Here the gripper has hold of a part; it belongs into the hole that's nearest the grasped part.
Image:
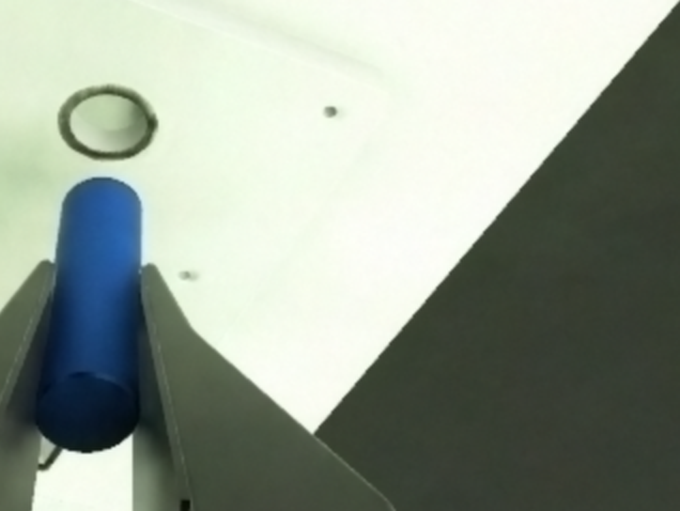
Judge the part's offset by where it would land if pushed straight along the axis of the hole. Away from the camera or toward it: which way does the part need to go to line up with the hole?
away

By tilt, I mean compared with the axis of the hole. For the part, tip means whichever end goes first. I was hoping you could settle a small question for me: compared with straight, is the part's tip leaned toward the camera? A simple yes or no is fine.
No

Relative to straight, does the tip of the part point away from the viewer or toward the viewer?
away
